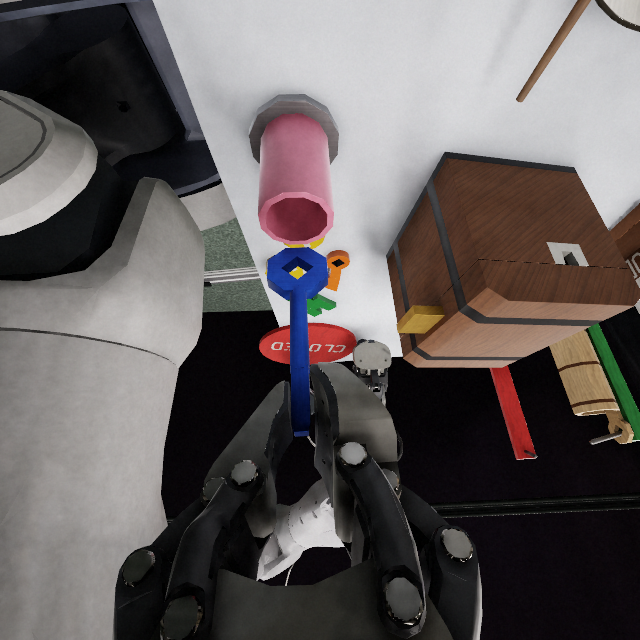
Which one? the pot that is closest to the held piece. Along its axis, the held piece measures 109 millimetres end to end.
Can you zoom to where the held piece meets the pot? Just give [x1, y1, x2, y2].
[160, 150, 460, 450]
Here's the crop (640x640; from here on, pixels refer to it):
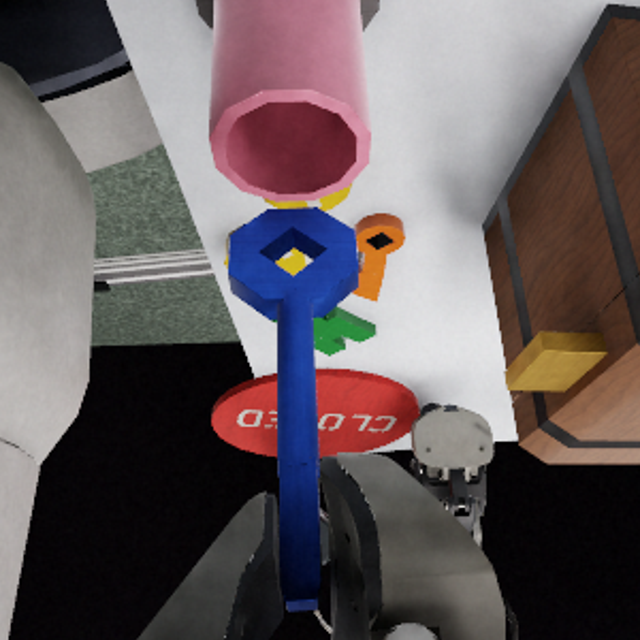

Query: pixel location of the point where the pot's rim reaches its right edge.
(358, 151)

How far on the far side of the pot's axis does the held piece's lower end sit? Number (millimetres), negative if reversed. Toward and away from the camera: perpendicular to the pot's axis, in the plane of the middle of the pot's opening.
4.0

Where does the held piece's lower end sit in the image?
(292, 218)

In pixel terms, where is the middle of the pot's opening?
(291, 151)

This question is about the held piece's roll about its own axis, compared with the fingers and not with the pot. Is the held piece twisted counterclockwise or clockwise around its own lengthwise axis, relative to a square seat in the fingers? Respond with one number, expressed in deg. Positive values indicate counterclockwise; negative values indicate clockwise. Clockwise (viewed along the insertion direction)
-1

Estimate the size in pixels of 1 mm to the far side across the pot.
2.4

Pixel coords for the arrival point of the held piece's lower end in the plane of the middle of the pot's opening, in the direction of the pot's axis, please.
(291, 161)

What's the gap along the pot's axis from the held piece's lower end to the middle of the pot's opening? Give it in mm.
20.9 mm

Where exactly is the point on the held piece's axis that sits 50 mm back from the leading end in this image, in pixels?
(296, 359)

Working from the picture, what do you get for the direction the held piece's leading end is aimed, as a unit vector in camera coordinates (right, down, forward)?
[-0.06, -0.80, 0.60]

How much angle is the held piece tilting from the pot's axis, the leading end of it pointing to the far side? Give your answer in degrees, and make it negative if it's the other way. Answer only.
11

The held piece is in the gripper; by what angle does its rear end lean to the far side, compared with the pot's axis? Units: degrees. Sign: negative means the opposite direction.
-11
